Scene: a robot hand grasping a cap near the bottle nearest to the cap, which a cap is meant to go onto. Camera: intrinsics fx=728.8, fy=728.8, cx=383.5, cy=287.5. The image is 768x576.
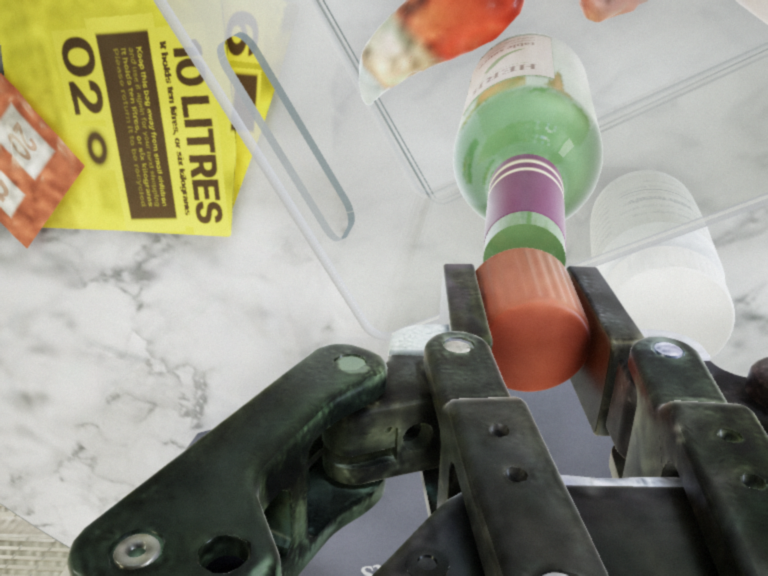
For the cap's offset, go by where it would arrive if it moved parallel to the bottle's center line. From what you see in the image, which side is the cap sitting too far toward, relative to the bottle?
The left
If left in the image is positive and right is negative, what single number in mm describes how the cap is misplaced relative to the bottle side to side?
+1.0 mm
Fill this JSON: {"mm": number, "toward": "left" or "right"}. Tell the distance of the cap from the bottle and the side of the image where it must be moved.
{"mm": 1.0, "toward": "right"}
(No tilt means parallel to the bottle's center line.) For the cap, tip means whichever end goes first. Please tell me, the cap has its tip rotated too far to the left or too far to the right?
Too far to the left.
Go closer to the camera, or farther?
Farther.
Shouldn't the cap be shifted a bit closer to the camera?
No
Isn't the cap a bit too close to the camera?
Yes
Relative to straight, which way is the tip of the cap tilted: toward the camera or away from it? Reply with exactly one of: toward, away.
toward
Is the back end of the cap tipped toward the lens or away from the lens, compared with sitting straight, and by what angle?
Away from the lens, 2°
